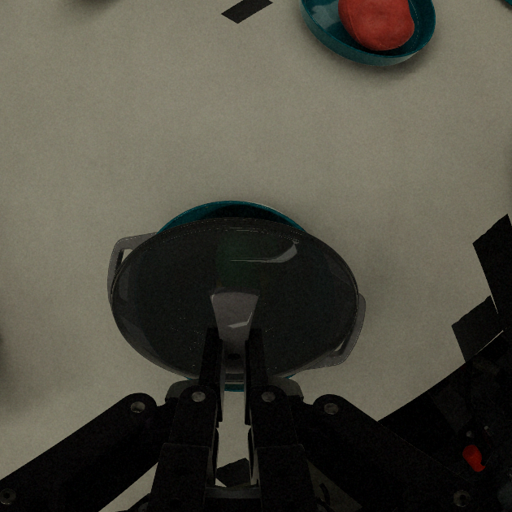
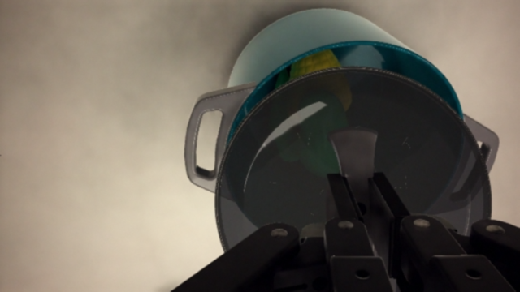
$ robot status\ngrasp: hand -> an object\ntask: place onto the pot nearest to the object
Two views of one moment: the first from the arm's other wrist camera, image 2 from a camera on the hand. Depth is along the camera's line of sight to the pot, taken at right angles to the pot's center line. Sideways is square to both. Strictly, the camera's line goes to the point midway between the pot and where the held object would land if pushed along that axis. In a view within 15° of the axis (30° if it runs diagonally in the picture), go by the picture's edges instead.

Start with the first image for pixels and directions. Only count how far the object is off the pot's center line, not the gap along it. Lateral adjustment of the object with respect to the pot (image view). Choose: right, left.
Left
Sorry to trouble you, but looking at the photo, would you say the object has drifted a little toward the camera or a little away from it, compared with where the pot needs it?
toward
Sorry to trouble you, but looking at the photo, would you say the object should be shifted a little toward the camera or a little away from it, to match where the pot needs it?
away
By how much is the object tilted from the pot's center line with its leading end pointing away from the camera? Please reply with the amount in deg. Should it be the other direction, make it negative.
-27
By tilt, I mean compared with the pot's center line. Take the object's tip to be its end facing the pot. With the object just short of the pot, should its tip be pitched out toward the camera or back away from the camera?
Back away from the camera
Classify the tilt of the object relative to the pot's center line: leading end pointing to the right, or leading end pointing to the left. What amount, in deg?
13° left
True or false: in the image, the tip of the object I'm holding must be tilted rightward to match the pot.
True
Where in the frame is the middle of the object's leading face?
(234, 320)
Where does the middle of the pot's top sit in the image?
(230, 306)
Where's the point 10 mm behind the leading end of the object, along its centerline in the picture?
(234, 338)
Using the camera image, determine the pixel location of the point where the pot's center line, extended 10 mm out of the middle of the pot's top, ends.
(228, 313)
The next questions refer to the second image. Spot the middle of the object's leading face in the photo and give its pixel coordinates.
(350, 202)
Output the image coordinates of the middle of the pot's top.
(346, 160)
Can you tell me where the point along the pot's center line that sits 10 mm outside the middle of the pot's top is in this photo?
(351, 172)
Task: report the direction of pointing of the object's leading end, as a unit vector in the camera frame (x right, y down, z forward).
[0.04, 0.00, 1.00]
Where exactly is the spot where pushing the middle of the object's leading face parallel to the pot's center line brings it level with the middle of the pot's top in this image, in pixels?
(335, 167)
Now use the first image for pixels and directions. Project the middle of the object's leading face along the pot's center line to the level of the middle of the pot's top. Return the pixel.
(240, 300)
